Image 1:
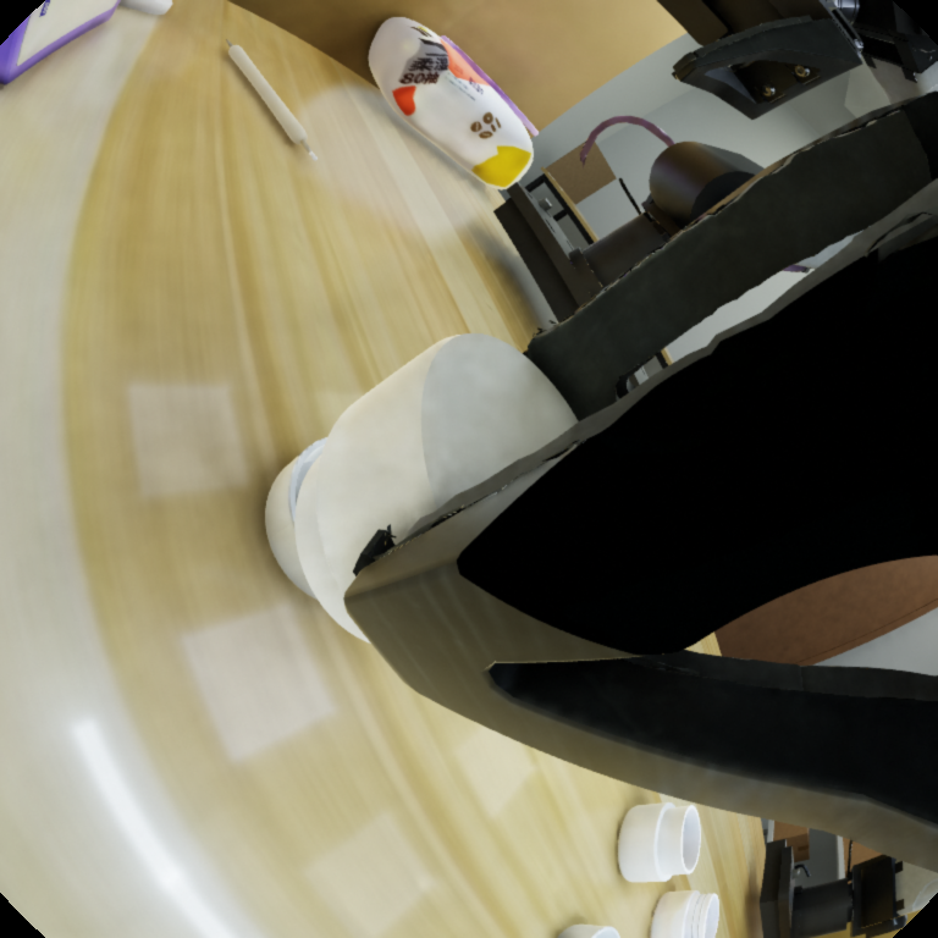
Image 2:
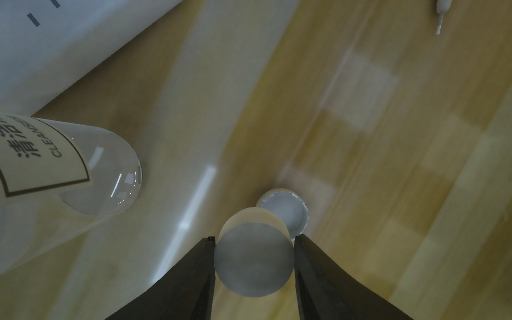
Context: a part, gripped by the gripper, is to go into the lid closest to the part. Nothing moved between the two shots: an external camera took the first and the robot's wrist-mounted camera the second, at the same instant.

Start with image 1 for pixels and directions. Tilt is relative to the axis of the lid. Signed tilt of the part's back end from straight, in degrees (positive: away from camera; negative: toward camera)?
-3.5°
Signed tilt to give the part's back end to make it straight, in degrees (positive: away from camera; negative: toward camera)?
+3.5°
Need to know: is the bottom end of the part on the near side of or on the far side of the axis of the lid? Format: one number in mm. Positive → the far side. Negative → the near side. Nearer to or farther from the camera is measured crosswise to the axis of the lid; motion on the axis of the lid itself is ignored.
-18.0
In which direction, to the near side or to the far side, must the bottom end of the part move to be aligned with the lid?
Far side
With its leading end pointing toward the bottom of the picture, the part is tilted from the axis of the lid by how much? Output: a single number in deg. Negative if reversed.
-3.5
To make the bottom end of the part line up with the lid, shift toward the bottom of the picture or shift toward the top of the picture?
Up
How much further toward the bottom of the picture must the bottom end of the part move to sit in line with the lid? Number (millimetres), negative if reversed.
-5.7
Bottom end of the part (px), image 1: (392, 538)
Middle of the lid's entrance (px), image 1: (364, 512)
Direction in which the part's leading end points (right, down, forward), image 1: [-0.74, 0.34, 0.58]
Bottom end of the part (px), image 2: (254, 233)
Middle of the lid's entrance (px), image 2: (282, 217)
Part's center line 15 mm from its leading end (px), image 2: (254, 249)
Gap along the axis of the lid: 21.4 mm
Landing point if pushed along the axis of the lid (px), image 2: (252, 218)
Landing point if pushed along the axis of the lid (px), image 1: (312, 576)
